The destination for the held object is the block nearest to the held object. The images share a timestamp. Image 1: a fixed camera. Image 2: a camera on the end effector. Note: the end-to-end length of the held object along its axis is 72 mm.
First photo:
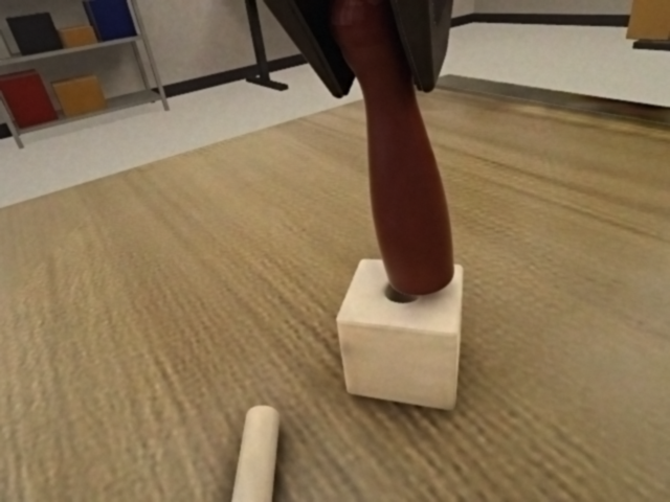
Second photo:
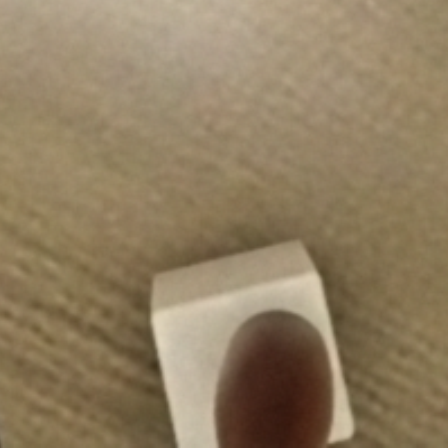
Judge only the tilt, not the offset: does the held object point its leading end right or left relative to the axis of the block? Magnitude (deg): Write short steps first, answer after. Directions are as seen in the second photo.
Leading end at x=277, y=359
30 mm back along its center line: x=277, y=434
If it were straight, that would be at x=295, y=423
The difference has a component of 21.1 px left
At about 6.97 px/mm, that's 21.1 / 6.97 = 3.0 mm
Its tail end leans asin(3.0 / 30) = 6° that way, so its leading end points right
=> Right, 6 degrees
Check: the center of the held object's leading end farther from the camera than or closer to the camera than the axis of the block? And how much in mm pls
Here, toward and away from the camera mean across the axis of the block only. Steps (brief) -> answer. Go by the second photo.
The second photo: leading end at x=277, y=359, block at x=253, y=375
The first photo: leading end at x=420, y=276, block at x=402, y=289
Let g be the gap along the axis, d the offset away from the second photo's camera, and s the offset to the right in the second photo
s ≈ 4.6 mm
In the second photo it looks -1.6 mm out along the axis: 0.31 g + 0.95 d - 0.03 s = -1.6
In the first photo it looks 3.5 mm out along the axis: 0.79 g - 0.6 d - 0.09 s = 3.5
Solving: g = 3.0 mm, d = -2.5 mm
=> Closer, 2.5 mm
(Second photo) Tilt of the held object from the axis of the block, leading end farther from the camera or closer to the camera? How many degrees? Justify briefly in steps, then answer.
Leading end at x=277, y=359
30 mm back along its center line: x=277, y=434
If it were straight, that would be at x=295, y=423
The difference has a component of 6.2 px farther from the camera
At about 7.06 px/mm, that's 6.2 / 7.06 = 0.9 mm
Its tail end leans asin(0.9 / 30) = 2° that way, so its leading end points closer to the camera
=> Closer, 2 degrees
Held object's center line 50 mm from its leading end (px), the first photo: x=392, y=86
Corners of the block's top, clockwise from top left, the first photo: x=360, y=256, x=463, y=262, x=457, y=333, x=334, y=320
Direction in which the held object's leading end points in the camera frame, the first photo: [0.22, 0.82, 0.53]
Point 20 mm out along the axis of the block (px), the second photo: x=262, y=416
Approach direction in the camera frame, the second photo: [-0.07, 0.07, 1.00]
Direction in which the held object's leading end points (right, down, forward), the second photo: [0.03, 0.01, 1.00]
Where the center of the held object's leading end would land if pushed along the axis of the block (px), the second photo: x=275, y=353
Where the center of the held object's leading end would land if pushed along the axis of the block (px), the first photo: x=421, y=285
